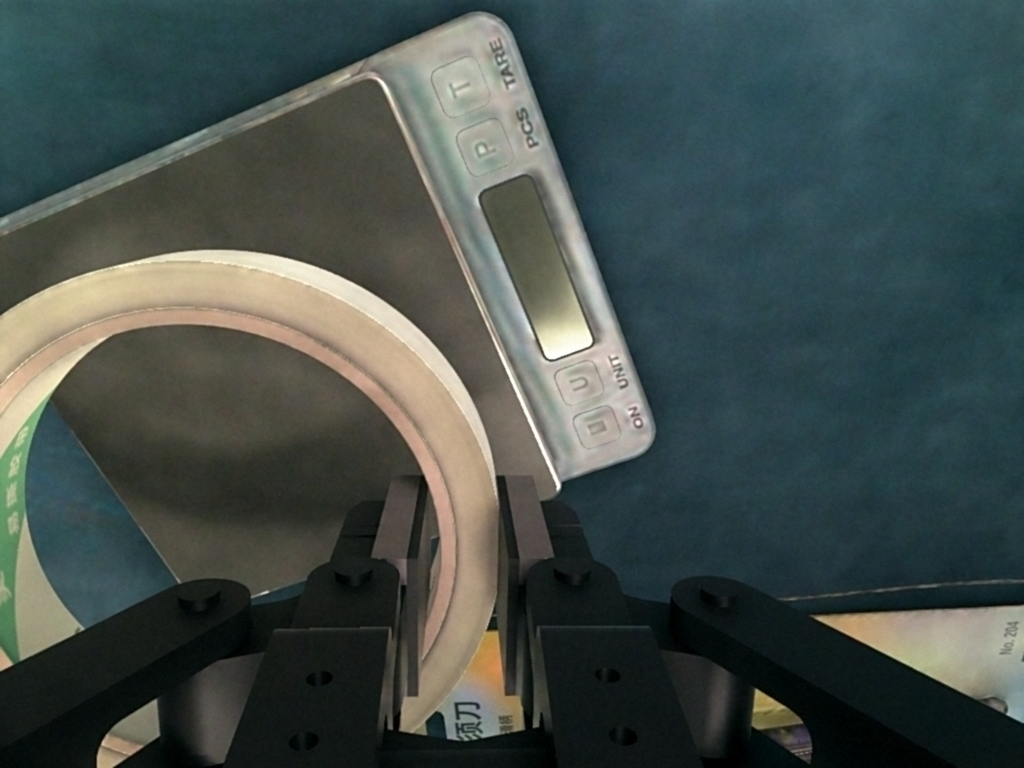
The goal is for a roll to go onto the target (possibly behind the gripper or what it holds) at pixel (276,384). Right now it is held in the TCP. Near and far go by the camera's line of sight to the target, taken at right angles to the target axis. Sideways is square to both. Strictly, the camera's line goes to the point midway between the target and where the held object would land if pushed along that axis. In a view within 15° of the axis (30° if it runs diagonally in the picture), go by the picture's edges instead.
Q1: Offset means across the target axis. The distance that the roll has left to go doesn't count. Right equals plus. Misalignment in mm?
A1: 5 mm

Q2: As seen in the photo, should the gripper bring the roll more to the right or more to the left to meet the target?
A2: It should bring it more to the left.

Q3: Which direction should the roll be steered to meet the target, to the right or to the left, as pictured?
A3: It should be steered to the left.

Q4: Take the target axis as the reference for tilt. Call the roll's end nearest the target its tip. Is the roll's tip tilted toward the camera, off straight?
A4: No.

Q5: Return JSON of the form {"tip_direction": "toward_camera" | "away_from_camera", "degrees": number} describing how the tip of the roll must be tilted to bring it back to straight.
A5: {"tip_direction": "toward_camera", "degrees": 12}

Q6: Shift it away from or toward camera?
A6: Toward

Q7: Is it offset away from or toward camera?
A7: Away

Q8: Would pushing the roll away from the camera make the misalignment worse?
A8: Yes
